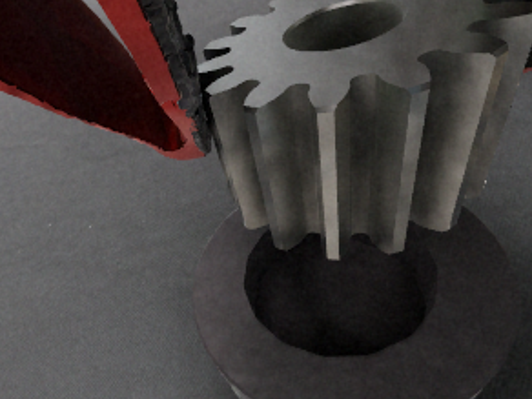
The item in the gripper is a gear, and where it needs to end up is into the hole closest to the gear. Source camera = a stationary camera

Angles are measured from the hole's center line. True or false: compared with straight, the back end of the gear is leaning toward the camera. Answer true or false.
false

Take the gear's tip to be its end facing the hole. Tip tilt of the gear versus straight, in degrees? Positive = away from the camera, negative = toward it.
-3°

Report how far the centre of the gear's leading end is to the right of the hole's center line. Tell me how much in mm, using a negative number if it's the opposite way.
2.4

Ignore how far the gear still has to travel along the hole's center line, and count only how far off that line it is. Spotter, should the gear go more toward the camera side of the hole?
Yes

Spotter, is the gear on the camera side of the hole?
No

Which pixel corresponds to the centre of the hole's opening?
[332, 270]

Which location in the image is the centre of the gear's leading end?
[343, 172]

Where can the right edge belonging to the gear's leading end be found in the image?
[481, 158]

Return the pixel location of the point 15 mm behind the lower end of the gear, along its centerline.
[342, 95]

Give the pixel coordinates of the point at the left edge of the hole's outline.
[244, 270]

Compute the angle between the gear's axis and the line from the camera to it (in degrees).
52

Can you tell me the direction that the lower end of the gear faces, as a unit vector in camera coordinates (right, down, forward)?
[0.29, 0.63, 0.72]

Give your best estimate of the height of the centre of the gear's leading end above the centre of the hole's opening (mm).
27.3

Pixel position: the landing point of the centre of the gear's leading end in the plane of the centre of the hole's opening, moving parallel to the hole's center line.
[343, 259]

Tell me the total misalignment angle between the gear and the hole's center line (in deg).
3
